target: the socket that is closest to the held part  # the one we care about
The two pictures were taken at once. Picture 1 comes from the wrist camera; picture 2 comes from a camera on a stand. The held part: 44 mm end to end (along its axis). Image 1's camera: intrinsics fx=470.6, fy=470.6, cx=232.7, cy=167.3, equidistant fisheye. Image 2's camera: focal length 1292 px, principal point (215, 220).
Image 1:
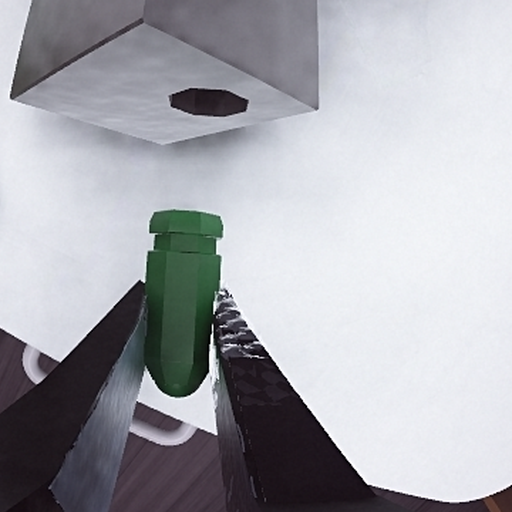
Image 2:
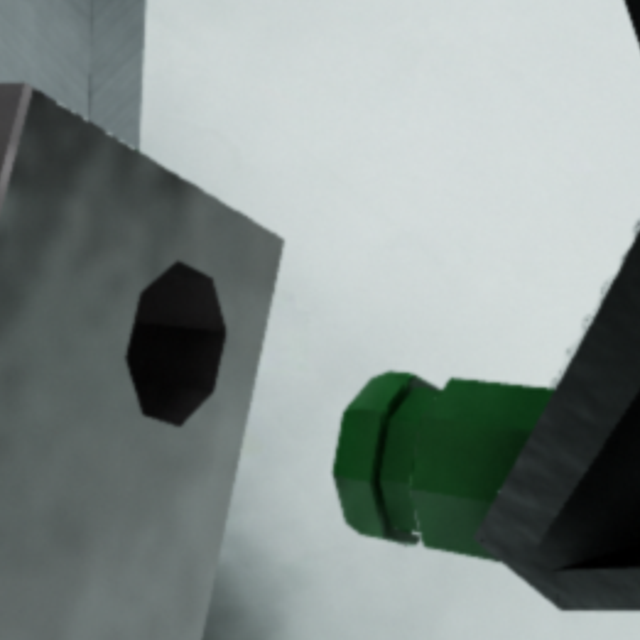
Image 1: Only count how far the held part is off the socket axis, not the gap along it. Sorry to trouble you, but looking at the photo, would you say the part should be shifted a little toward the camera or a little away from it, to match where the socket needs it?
toward
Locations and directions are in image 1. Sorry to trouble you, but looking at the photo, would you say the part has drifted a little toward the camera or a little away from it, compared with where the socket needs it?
away
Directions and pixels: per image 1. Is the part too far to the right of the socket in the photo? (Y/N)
N
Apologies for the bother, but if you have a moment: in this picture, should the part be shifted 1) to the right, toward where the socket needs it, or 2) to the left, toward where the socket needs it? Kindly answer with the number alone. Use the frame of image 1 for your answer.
1
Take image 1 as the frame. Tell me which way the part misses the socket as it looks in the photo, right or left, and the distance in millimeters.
Left, 3.0 millimeters
